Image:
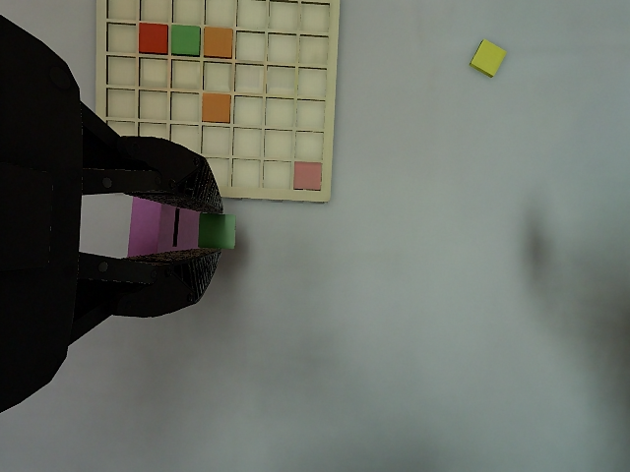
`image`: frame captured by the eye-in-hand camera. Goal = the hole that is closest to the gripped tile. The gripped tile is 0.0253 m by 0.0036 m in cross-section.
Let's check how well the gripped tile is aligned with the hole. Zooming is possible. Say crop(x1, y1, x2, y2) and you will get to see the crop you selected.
crop(120, 160, 250, 290)
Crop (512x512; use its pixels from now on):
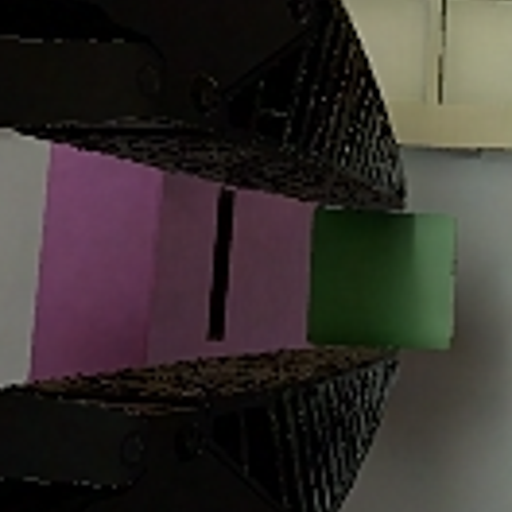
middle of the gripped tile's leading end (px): (312, 275)
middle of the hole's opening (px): (221, 264)
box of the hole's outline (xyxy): [208, 192, 234, 335]
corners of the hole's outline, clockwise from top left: (219, 192), (234, 197), (222, 335), (208, 334)
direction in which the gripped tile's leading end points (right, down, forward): [-0.99, -0.05, -0.16]
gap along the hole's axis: 22 mm
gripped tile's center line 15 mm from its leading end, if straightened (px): (393, 279)
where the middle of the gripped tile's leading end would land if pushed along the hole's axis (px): (191, 269)

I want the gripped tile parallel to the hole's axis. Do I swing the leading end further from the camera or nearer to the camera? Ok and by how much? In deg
further, 8°

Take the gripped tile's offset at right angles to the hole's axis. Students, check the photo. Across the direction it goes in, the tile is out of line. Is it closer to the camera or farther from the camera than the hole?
Closer
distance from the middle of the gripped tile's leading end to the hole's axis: 11 mm
